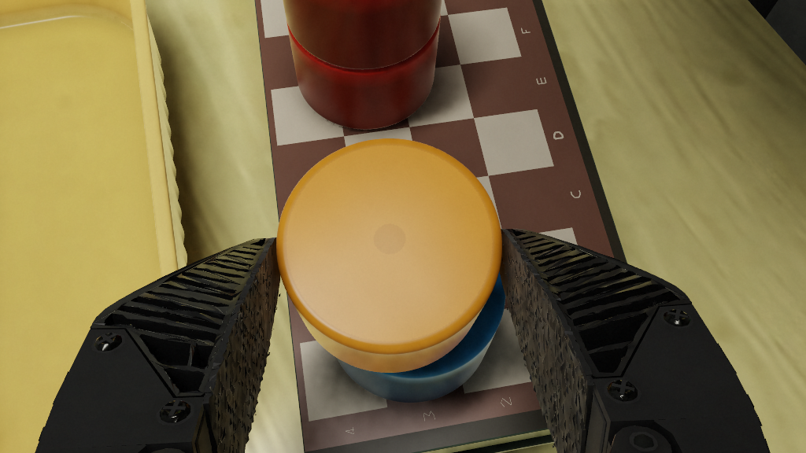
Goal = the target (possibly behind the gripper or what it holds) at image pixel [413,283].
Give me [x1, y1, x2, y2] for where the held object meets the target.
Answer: [210, 13, 650, 453]
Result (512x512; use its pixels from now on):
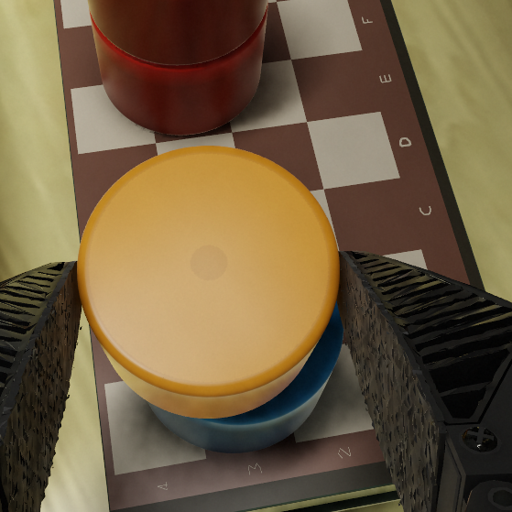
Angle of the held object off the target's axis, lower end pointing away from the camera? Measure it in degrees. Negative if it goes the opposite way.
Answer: 6.5
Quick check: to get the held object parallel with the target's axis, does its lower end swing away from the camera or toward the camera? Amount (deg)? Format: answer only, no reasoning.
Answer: toward, 6.5°
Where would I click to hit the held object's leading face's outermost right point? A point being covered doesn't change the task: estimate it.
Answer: [317, 315]
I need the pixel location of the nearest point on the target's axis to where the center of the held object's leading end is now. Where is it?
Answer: [237, 309]
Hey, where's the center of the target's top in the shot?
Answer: [236, 315]
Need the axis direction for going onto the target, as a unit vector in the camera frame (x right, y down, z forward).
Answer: [-0.02, 0.43, 0.90]
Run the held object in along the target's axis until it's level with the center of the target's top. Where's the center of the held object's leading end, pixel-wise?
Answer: [208, 314]
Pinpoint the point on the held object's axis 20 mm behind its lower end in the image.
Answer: [208, 285]
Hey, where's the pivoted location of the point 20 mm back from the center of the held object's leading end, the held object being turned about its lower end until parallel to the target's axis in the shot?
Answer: [209, 276]
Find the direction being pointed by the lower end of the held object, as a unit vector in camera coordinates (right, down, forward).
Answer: [-0.02, 0.32, 0.95]
